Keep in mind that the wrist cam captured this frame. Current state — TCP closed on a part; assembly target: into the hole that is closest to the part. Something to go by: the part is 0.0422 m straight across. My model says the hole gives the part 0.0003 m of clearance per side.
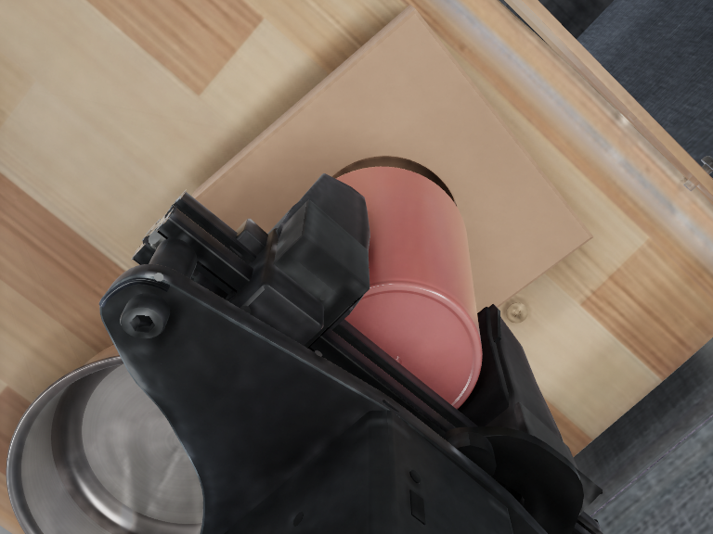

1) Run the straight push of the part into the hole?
No. Tilt the part's back end 5 degrees towards the camera, pivoting on its leading end. Shift the part 1 mm right and 6 mm away from the camera. Then slide it straight in.

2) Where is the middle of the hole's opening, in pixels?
(384,230)

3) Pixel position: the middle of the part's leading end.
(380,249)

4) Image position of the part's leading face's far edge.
(385,326)

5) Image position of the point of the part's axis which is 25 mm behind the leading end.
(386,295)

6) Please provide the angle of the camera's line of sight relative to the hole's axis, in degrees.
17

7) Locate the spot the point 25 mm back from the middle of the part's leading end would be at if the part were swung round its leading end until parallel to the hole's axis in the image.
(382,287)
